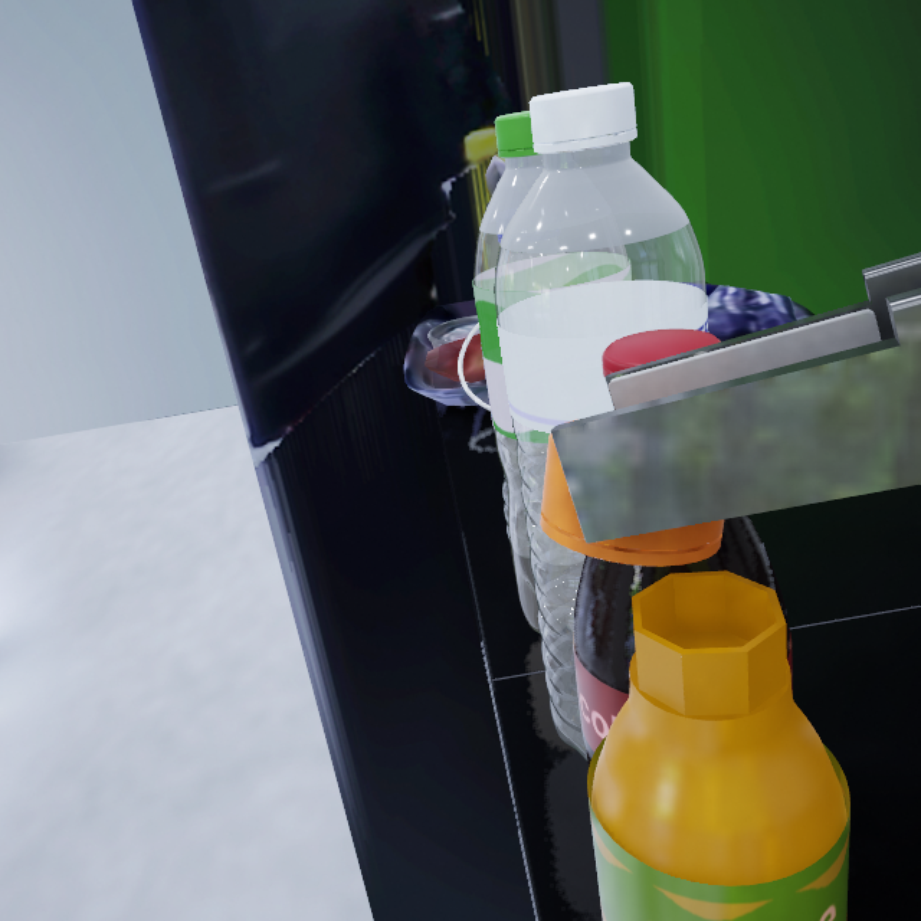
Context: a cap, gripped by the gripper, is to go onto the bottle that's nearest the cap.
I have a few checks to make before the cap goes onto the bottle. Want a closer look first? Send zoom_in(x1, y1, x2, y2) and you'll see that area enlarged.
zoom_in(370, 230, 870, 730)
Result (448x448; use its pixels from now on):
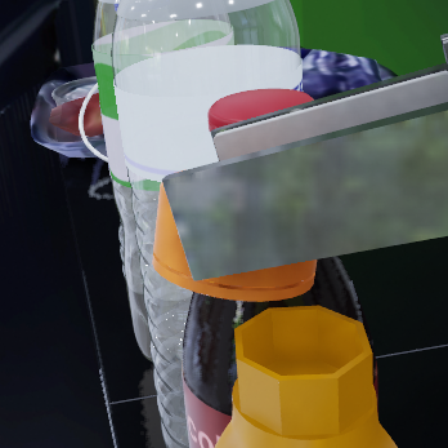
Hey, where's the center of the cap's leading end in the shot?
(231, 270)
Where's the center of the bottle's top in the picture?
(300, 340)
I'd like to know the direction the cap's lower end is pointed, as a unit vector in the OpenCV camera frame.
[-0.06, 0.95, 0.29]
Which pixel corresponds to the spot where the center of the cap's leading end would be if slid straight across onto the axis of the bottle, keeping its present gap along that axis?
(297, 290)
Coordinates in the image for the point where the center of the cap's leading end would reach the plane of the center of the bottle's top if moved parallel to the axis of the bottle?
(235, 318)
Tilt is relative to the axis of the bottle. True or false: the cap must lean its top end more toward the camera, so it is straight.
True
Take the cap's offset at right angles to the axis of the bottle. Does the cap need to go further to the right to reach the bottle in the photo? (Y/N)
Y
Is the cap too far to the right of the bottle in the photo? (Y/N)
N
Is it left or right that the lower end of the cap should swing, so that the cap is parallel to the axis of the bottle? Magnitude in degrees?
Right, 10°
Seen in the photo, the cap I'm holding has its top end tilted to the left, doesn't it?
No
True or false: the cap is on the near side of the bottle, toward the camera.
False
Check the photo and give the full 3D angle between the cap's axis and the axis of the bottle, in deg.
13°
